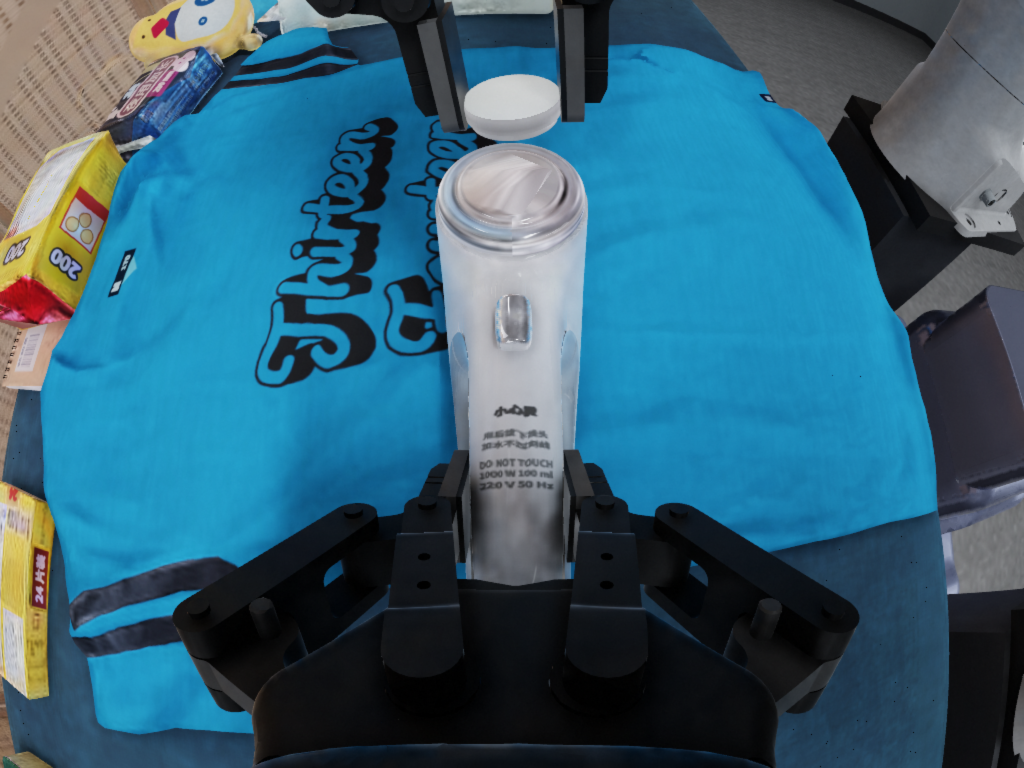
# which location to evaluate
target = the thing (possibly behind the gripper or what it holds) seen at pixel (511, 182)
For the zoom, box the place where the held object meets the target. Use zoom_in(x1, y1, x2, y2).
zoom_in(380, 20, 640, 280)
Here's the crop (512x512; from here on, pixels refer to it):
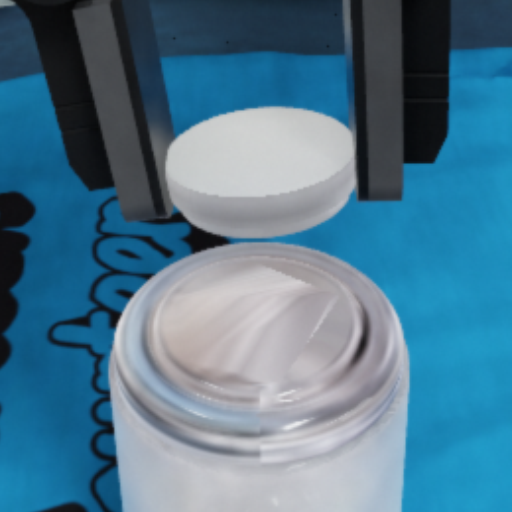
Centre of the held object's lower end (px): (264, 191)
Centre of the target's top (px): (258, 319)
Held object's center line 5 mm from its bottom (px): (261, 165)
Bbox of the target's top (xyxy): [151, 253, 365, 397]
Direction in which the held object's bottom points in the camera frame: [0.10, 0.43, 0.90]

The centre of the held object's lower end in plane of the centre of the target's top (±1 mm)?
No
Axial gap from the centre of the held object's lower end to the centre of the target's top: 32.4 mm
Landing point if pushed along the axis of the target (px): (265, 329)

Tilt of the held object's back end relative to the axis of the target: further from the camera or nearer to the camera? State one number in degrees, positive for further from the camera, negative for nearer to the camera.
4

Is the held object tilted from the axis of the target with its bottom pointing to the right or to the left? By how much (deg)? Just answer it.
Right, 5°

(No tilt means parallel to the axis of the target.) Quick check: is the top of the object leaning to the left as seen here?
Yes.

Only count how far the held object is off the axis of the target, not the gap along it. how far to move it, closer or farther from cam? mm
farther, 2.8 mm

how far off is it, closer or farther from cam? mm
closer, 2.8 mm
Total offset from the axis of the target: 3.1 mm
